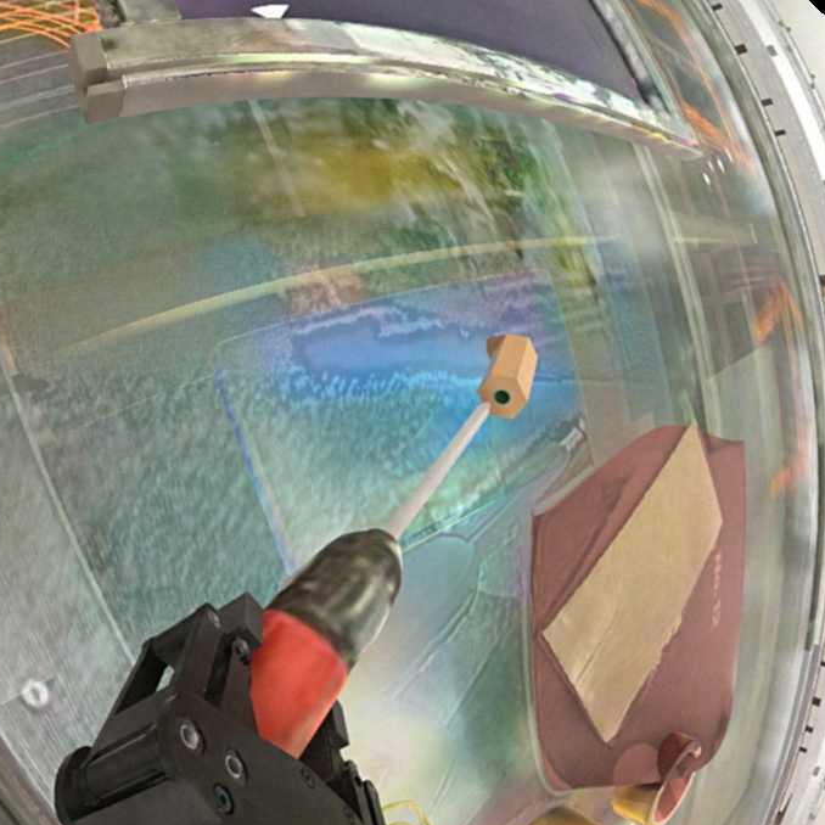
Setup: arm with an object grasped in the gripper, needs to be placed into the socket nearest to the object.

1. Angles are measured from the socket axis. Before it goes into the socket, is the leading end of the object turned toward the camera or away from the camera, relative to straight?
toward
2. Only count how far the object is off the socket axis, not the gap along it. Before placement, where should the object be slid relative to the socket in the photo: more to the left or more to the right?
It should be slid more to the right.
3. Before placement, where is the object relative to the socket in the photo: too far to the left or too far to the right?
It's too far to the left.
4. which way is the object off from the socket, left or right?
left
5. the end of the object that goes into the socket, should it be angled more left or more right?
left
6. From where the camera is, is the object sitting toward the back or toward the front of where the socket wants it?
back
